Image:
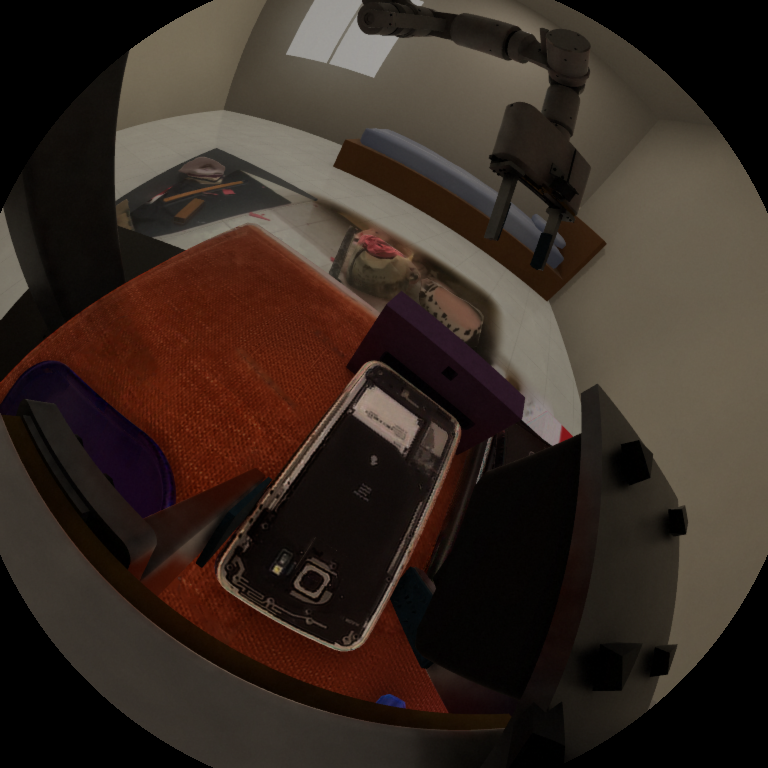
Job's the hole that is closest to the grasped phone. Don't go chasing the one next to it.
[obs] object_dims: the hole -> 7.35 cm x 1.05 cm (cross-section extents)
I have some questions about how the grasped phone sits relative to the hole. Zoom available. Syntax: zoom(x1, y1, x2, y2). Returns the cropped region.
zoom(180, 300, 620, 740)
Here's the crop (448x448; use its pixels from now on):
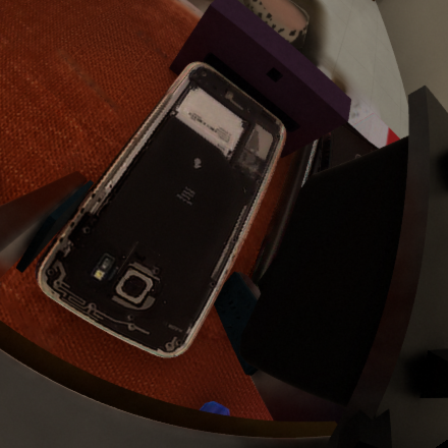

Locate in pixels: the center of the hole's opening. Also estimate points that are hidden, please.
[252, 94]

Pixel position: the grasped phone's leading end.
[242, 95]

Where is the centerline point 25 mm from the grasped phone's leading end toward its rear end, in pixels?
[225, 125]

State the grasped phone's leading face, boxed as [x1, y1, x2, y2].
[198, 59, 285, 127]

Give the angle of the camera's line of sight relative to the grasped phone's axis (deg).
49

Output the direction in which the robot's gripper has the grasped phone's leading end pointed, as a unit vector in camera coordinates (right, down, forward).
[0.44, -0.64, 0.63]

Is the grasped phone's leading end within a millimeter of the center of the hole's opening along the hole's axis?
No

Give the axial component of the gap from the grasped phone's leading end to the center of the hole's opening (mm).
6.8

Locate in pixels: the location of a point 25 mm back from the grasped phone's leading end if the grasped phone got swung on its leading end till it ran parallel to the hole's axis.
[225, 124]

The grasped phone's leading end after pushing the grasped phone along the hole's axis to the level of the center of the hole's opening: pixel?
[246, 88]

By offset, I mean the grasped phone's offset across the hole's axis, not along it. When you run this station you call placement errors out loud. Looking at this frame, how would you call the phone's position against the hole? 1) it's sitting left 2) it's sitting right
1

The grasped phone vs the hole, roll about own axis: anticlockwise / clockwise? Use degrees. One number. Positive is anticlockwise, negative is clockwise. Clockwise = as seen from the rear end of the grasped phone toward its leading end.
0

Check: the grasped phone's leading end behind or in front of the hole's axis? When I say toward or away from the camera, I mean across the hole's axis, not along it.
In front

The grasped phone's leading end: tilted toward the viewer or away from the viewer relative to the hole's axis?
Toward
